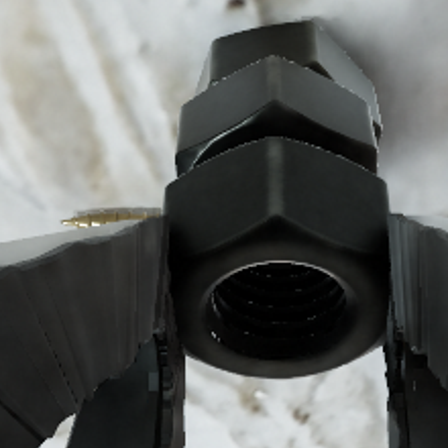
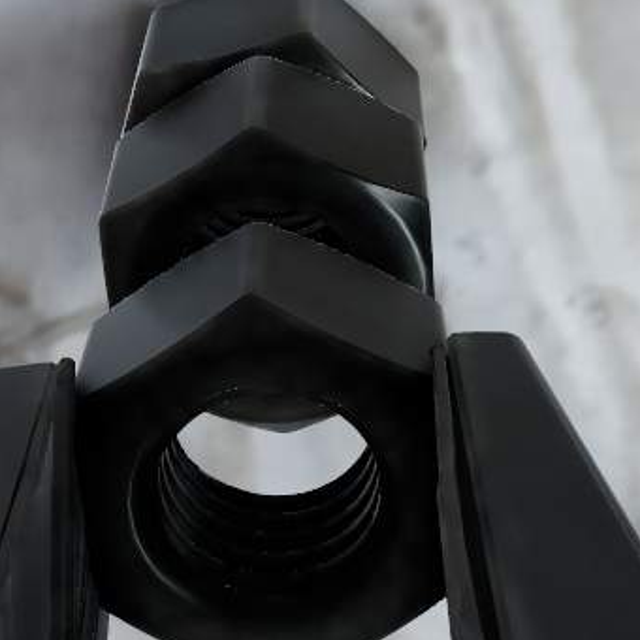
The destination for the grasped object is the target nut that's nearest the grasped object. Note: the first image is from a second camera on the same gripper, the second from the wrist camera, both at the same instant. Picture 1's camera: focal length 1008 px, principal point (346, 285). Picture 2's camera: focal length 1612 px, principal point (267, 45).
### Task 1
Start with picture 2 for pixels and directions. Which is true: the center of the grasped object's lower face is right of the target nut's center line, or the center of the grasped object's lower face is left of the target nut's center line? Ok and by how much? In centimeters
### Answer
0.1 cm right

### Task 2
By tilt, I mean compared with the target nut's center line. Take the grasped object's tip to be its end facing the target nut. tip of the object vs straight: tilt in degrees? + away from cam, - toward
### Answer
+10°

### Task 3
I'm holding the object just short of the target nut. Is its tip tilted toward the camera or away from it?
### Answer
Away from the camera.

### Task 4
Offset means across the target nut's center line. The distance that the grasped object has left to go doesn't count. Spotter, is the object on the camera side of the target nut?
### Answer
No

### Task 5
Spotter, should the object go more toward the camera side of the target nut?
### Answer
Yes
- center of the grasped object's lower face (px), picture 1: (278, 220)
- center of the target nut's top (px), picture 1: (279, 206)
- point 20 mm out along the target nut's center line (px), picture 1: (284, 335)
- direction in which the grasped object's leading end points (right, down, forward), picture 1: [-0.06, -0.76, 0.64]
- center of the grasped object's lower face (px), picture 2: (273, 396)
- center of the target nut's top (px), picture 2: (269, 298)
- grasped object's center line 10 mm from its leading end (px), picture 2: (268, 486)
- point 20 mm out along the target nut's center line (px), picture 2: (257, 522)
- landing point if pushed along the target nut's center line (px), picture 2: (276, 334)
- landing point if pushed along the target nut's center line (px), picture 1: (276, 184)

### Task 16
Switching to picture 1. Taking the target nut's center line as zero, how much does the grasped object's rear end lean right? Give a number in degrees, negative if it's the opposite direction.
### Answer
-1
